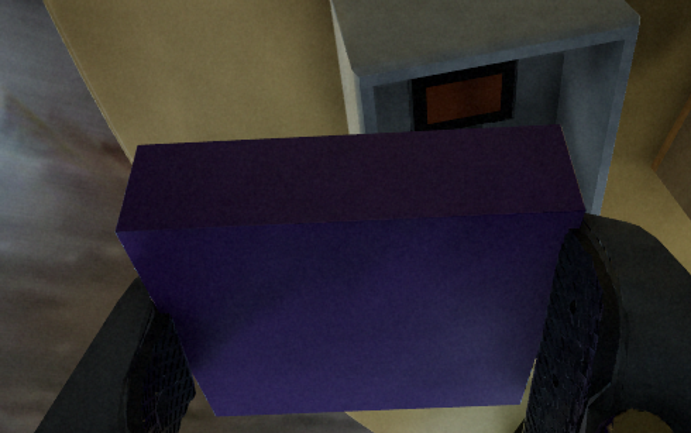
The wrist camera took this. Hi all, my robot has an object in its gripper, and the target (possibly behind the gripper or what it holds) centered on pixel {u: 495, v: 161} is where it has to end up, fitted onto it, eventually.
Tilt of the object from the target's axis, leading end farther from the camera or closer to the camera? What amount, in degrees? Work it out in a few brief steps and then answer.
Leading end at (358, 256)
10 mm back along its center line: (359, 300)
If it were straight, that would be at (367, 296)
The difference has a component of 2.6 px farther from the camera
At about 3.5 px/mm, that's 2.6 / 3.5 = 0.7 mm
Its tail end leans asin(0.7 / 10) = 4° that way, so its leading end points closer to the camera
So: 4° closer
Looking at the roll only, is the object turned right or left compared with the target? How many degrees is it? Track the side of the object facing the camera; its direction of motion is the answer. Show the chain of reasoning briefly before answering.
Across its leading end, its midline runs from (188, 264) to (529, 249)
Matched to the target, that would run from (190, 268) to (530, 244)
So it's rolled about 3° right
So: 3° right
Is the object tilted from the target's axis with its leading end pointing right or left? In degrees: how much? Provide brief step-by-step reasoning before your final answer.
Leading end at (358, 256)
10 mm back along its center line: (359, 300)
If it were straight, that would be at (367, 296)
The difference has a component of 9.7 px left
At about 5.39 px/mm, that's 9.7 / 5.39 = 1.8 mm
Its tail end leans asin(1.8 / 10) = 10° that way, so its leading end points right
So: 10° right
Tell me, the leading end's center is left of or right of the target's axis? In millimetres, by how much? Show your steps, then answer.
Leading end at (358, 256), target at (495, 161)
Gap along the axis ≈ 22.7 mm
Pushed straight on, it lands at (340, 181)
Its miss has a component of 151.7 px left
Scale that way ≈ 4.57 px/mm
Offset = 151.7 / 4.57 = 33.2 mm
So: 33.2 mm left
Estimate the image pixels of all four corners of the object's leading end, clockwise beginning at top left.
(136, 143), (561, 122), (507, 333), (223, 345)
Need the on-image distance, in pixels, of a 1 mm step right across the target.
4.6
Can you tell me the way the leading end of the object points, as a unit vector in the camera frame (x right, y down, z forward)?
[-0.02, -0.79, 0.62]
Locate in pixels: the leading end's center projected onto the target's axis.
(530, 233)
